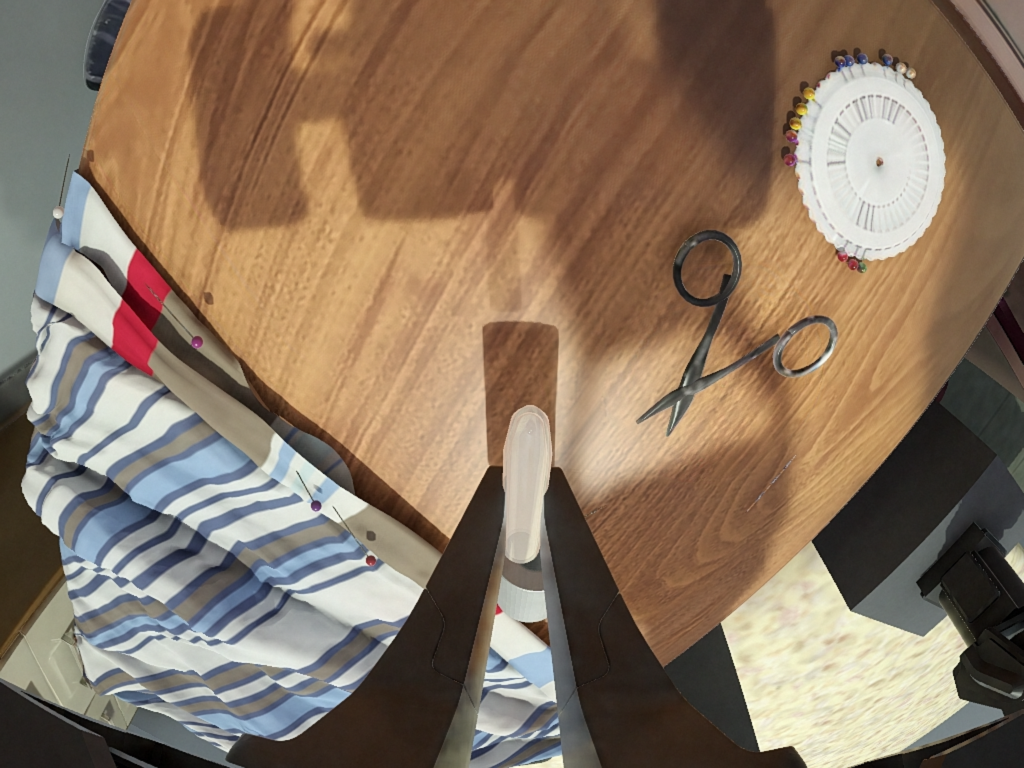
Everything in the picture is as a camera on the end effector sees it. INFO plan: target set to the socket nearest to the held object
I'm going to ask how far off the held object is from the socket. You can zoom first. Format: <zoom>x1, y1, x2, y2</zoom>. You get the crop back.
<zoom>470, 460, 620, 610</zoom>
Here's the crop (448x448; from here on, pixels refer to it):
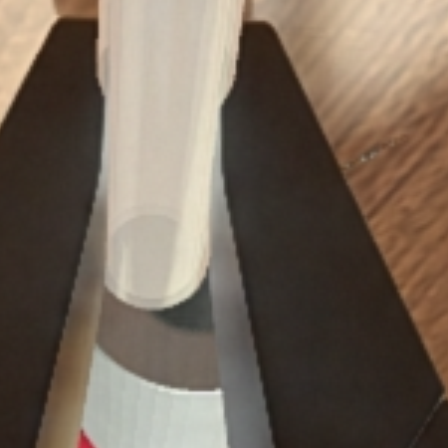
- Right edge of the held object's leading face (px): (208, 263)
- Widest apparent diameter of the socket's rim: 140 px
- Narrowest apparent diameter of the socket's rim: 129 px
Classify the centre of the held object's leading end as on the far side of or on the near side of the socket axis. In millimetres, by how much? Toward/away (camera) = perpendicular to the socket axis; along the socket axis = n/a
Near side, 1.4 mm
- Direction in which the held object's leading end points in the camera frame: [-0.01, 0.60, 0.80]
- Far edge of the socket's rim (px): (206, 203)
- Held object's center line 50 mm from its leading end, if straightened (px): (176, 1)
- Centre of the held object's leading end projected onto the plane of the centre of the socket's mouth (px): (150, 273)
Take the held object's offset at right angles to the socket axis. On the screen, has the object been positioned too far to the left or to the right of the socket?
It has been positioned too far to the left.
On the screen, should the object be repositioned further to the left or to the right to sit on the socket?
It should be repositioned further to the right.
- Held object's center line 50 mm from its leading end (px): (170, 11)
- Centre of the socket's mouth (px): (198, 266)
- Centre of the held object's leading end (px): (152, 256)
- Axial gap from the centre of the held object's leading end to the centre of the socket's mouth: 5.3 mm
